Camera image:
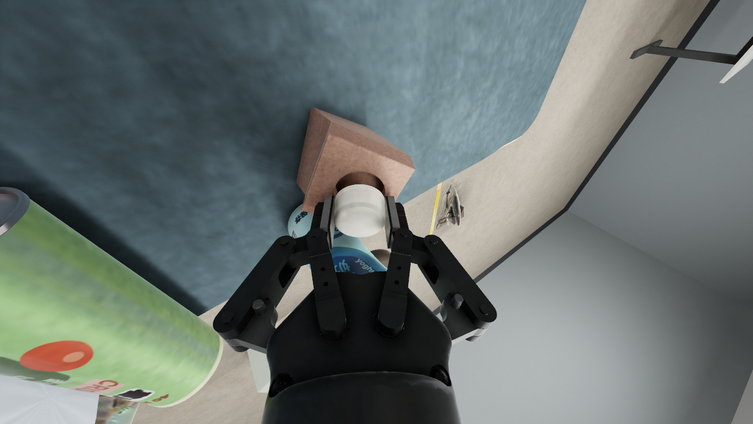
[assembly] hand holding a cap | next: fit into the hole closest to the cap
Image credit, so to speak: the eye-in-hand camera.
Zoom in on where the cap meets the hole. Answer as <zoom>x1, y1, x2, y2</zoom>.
<zoom>300, 130, 410, 240</zoom>
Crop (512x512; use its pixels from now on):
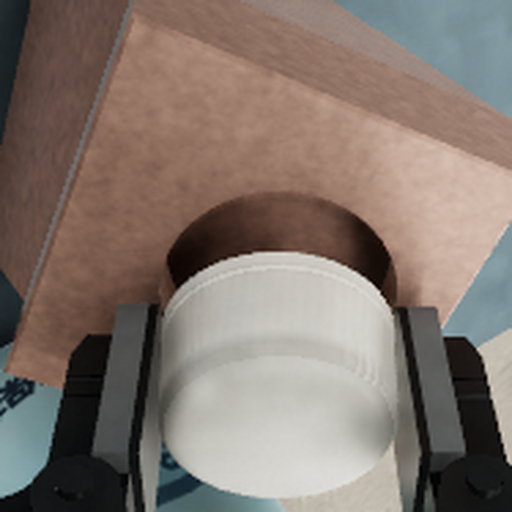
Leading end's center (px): (278, 337)
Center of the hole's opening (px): (279, 295)
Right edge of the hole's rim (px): (397, 294)
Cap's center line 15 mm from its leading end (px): (279, 404)
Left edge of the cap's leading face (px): (160, 338)
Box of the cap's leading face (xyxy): [161, 250, 395, 410]
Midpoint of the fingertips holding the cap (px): (279, 365)
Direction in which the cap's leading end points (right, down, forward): [-0.05, -0.76, 0.65]
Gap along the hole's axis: 6.1 mm
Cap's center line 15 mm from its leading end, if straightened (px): (279, 393)
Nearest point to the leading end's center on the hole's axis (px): (280, 316)
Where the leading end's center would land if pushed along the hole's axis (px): (278, 316)
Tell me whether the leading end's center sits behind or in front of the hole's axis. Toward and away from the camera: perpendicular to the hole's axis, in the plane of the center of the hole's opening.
Behind
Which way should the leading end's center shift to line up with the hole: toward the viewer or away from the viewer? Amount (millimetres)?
4.5 mm toward
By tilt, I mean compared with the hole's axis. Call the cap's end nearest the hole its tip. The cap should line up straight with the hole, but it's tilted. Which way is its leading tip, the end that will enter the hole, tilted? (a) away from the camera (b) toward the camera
b
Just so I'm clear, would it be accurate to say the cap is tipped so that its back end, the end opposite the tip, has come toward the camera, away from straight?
No
